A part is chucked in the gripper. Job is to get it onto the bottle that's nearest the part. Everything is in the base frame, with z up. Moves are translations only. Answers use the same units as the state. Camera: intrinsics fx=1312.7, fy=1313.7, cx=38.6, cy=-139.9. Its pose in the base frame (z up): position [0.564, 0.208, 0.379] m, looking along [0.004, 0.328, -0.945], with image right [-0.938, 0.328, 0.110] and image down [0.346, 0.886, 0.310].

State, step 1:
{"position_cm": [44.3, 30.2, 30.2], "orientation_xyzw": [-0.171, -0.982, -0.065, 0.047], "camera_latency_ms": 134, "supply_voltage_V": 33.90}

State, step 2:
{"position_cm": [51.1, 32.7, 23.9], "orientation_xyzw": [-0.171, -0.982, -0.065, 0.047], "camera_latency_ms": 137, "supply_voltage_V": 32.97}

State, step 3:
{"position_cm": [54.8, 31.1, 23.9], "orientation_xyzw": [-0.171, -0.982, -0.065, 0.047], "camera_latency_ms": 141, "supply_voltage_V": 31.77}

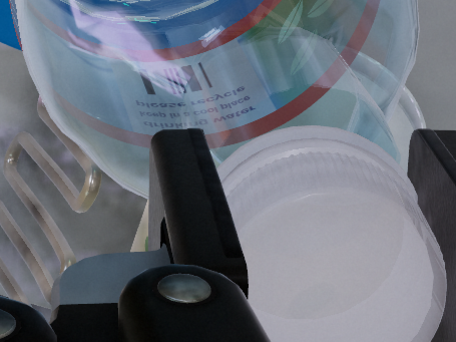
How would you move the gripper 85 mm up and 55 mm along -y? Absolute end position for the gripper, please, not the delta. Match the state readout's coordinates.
[54.8, 25.6, 32.4]
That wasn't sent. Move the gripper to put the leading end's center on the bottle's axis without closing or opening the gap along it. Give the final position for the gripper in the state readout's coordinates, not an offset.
[54.6, 30.5, 23.9]
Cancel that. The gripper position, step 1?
[44.3, 30.2, 30.2]
